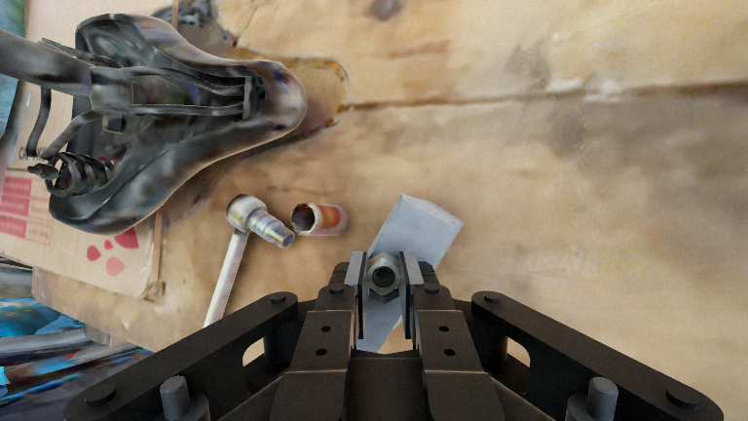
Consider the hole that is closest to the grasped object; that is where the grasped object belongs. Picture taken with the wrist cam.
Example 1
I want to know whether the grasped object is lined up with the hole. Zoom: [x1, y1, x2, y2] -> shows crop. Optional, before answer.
[320, 200, 460, 340]
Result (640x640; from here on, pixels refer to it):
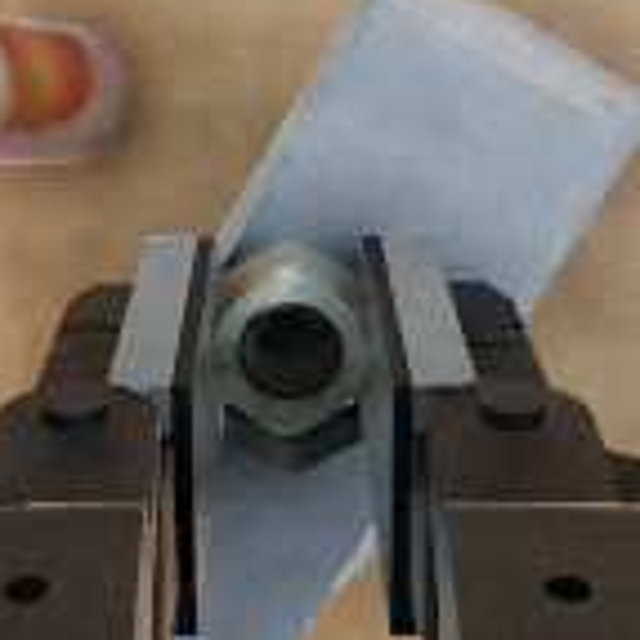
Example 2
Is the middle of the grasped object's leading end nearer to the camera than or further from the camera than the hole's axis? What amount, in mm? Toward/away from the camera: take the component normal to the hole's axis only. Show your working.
Leading end at (288, 316), hole at (294, 397)
Gap along the axis ≈ 3.9 mm
Pushed straight in, it lands at (288, 302)
Its miss has a component of 95.7 px nearer to the camera
Scale that way ≈ 8.88 px/mm
Offset = 95.7 / 8.88 = 10.8 mm
So: nearer, 10.8 mm
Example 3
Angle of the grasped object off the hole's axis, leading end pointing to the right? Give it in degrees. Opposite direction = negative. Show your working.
Leading end at (288, 316)
10 mm back along its center line: (289, 351)
If it were straight, that would be at (289, 357)
The difference has a component of 0.1 px to the right
At about 10.52 px/mm, that's 0.1 / 10.52 = 0.0 mm
Its back end leans asin(0.0 / 10) = 0° that way
So: 0
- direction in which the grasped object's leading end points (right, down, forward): [0.02, -0.16, 0.99]
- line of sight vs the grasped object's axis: 19 degrees
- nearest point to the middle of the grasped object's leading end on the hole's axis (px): (295, 414)
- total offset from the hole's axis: 10.8 mm
